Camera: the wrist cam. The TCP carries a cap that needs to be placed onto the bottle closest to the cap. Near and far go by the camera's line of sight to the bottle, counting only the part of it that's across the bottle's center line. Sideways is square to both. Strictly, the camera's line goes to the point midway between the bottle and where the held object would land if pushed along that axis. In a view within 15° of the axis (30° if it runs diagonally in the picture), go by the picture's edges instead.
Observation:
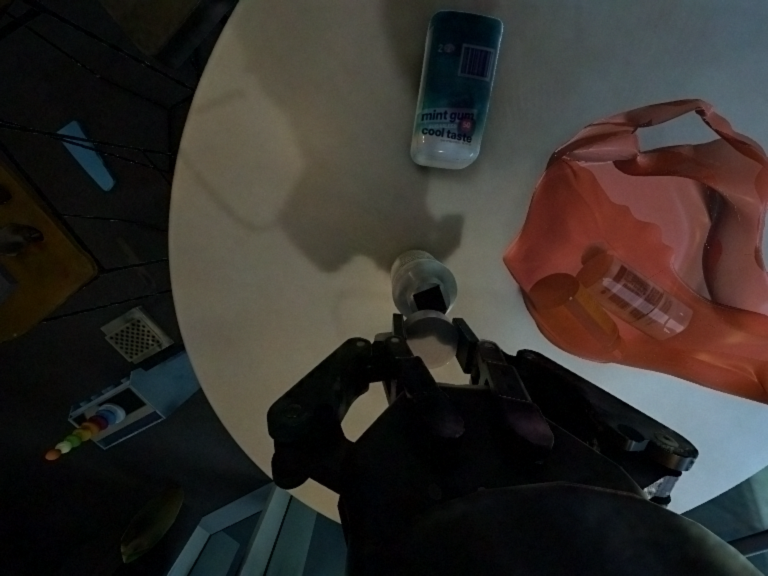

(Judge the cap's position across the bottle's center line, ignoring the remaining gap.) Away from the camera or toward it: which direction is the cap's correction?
Toward the camera.

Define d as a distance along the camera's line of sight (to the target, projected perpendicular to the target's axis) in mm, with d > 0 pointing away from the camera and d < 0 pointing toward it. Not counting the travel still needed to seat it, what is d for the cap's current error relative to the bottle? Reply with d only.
16.1

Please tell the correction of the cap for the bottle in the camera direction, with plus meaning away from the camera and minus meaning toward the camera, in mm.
-16.1 mm

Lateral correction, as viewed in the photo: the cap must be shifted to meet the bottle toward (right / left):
Right

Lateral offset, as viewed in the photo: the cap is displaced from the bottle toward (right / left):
Left

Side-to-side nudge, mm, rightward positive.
11.9 mm
